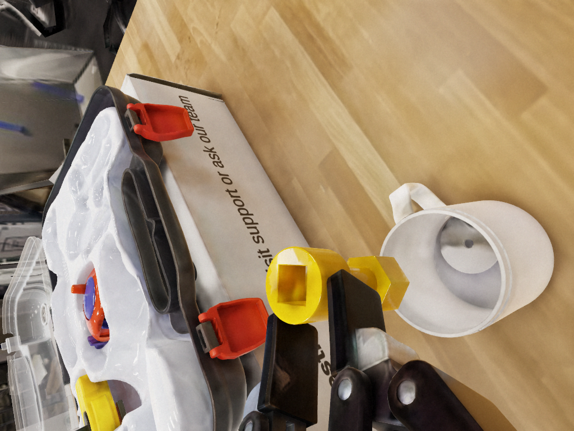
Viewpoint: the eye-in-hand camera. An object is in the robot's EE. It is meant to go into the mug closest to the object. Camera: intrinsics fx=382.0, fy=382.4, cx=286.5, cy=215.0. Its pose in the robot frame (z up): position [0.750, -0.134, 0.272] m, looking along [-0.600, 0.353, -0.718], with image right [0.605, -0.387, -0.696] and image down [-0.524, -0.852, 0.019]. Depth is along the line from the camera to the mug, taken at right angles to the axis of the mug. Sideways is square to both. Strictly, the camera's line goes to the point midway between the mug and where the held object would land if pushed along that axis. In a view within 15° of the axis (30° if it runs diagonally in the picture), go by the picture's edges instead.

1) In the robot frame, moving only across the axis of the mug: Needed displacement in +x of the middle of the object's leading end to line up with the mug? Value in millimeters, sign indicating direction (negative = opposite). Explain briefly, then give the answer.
Move down in the image ≈ 2.2 mm, along [-0.18, -0.98, 0.00]
Move away from the camera ≈ -18.2 mm, along [-0.98, 0.18, 0.00]
x: 2.2 × -0.18 + -18.2 × -0.98 = 17.4 mm
So: 17.4

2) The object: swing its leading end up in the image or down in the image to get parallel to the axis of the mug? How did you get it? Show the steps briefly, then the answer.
Leading end at (382,283)
50 mm back along its center line: (319,284)
If it were straight, that would be at (318,301)
The difference has a component of 16.0 px up in the image
At about 2.55 px/mm, that's 16.0 / 2.55 = 6.3 mm
Its tail end leans asin(6.3 / 50) = 7° that way, so its leading end points down in the image
So: Up

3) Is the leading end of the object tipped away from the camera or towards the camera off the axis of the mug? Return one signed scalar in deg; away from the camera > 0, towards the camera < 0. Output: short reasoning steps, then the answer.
Leading end at (382,283)
50 mm back along its center line: (319,284)
If it were straight, that would be at (318,301)
The difference has a component of 4.8 px towards the camera
At about 1.88 px/mm, that's 4.8 / 1.88 = 2.6 mm
Its tail end leans asin(2.6 / 50) = 3° that way, so its leading end points away from the camera
So: 3

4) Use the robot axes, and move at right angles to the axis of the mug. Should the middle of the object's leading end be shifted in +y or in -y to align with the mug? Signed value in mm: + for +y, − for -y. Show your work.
Move down in the image ≈ 2.2 mm, along [-0.18, -0.98, 0.00]
Move away from the camera ≈ -18.2 mm, along [-0.98, 0.18, 0.00]
y: 2.2 × -0.98 + -18.2 × 0.18 = -5.4 mm
So: -5.4

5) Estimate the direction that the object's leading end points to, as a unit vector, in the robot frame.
[-0.07, -0.11, -0.99]

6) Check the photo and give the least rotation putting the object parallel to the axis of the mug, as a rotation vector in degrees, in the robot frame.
[7, -4, 0]

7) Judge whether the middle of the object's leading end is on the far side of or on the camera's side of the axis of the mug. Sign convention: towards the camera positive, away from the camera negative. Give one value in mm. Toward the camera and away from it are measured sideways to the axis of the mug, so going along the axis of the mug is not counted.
-18.2

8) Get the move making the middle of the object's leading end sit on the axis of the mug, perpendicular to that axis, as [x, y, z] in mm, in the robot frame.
[17.5, -5.4, 0.0]
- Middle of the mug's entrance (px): (434,272)
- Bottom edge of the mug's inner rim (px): (457,333)
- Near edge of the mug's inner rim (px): (496,255)
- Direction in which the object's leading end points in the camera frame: [0.69, 0.12, 0.71]
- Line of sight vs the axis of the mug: 25°
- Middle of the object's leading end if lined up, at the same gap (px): (417,278)
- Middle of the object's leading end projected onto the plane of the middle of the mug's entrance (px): (401,278)
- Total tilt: 8°
